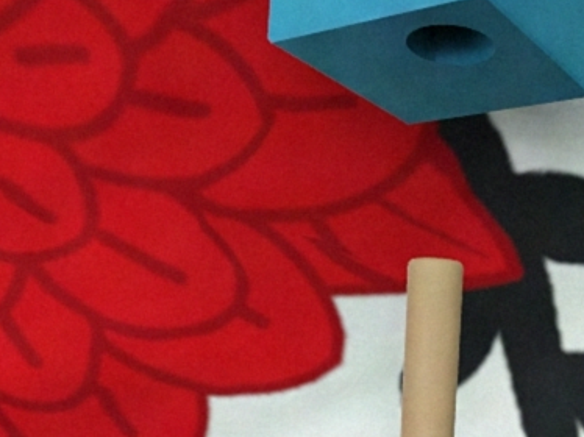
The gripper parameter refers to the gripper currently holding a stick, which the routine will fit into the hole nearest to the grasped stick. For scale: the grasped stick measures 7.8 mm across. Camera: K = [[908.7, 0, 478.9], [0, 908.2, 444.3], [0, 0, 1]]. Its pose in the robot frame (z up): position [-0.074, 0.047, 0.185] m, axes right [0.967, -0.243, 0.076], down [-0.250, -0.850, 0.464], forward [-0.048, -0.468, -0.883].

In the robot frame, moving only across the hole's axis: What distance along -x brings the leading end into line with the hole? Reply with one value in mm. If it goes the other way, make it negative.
-0.6

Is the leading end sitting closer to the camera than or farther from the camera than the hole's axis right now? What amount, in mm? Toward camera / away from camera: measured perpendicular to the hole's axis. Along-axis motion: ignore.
4.4 mm farther

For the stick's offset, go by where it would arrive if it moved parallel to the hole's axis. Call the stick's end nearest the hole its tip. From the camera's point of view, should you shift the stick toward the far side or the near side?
The near side

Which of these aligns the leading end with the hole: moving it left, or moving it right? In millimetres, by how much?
0.1 mm right

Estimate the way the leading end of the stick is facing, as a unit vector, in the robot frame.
[0.30, 0.87, -0.39]

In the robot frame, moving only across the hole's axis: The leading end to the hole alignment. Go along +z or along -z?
+z

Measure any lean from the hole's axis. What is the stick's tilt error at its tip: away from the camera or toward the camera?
The tip is off by 5° toward the camera.

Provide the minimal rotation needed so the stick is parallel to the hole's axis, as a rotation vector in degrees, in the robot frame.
[-4, 1, -1]

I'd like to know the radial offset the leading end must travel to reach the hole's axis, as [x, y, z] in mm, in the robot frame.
[0.6, 1.9, 3.9]

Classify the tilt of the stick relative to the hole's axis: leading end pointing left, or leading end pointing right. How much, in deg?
1 degree left

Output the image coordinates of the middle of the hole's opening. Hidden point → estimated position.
x=450, y=45

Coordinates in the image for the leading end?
x=436, y=261

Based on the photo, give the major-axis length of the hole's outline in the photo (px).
90

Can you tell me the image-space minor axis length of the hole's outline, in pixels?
40

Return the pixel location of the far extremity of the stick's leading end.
x=435, y=264

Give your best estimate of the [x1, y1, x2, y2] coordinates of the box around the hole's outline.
[405, 24, 495, 64]

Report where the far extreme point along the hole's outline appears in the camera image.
x=449, y=64

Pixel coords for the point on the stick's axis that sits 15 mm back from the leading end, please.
x=430, y=367

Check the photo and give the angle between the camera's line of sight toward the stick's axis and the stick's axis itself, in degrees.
83

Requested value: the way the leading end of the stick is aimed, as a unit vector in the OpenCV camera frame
[0.05, -1.00, -0.08]

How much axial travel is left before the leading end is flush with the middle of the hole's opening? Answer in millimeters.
28.7 mm

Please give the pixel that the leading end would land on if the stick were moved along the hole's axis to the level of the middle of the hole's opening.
x=448, y=59

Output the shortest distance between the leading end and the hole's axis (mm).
4.4
